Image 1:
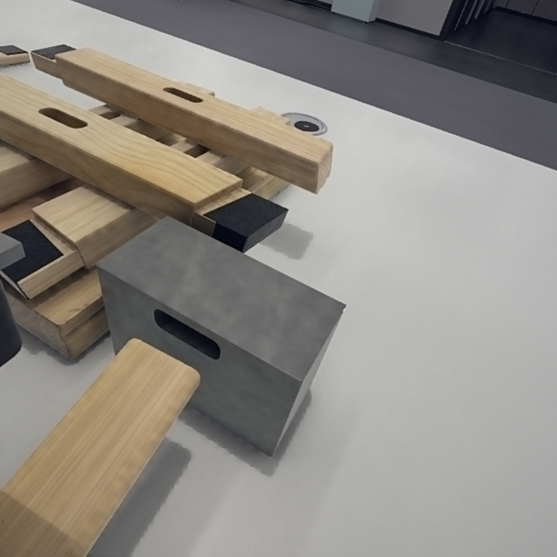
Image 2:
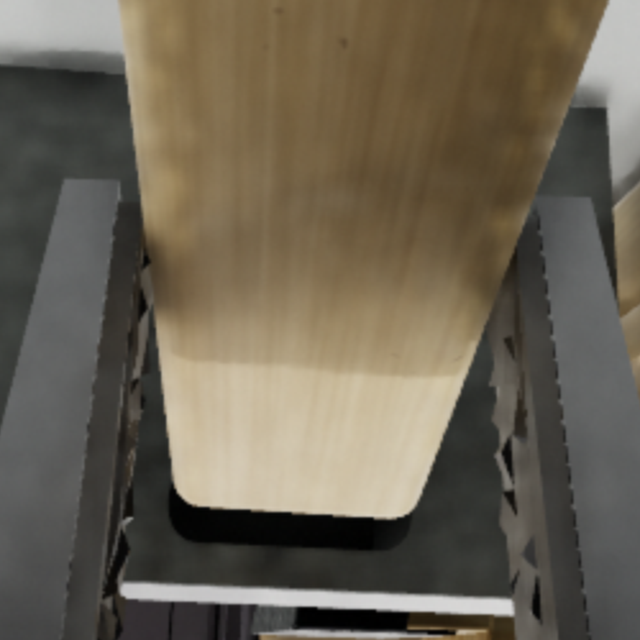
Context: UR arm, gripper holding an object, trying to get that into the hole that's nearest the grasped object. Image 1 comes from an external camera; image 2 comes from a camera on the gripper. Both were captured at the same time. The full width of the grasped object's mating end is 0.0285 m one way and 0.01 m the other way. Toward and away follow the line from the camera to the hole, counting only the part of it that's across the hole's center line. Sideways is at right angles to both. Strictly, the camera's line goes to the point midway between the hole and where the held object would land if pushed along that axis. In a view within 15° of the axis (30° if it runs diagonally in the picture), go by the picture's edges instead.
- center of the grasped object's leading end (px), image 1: [167, 358]
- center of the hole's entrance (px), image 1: [186, 334]
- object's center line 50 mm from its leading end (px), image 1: [54, 507]
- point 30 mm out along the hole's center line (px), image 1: [125, 397]
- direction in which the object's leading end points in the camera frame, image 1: [0.43, -0.67, 0.60]
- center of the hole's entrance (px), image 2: [291, 495]
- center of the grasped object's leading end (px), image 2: [297, 470]
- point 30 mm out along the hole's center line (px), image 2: [317, 466]
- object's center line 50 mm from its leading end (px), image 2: [316, 321]
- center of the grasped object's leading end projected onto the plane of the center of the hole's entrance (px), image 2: [289, 481]
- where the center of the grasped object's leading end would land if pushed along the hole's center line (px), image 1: [187, 337]
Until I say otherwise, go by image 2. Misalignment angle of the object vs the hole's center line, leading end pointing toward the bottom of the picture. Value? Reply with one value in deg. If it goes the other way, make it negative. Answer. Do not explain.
8
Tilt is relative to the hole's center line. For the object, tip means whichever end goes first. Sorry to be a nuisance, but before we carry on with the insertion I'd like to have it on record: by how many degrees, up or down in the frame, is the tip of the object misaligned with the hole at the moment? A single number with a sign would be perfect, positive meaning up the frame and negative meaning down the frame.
-8°
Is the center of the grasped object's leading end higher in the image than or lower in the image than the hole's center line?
higher
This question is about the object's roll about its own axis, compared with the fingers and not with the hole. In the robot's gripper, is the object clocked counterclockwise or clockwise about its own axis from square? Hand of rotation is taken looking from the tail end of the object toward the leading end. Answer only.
clockwise
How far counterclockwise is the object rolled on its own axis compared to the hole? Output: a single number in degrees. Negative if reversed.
-1
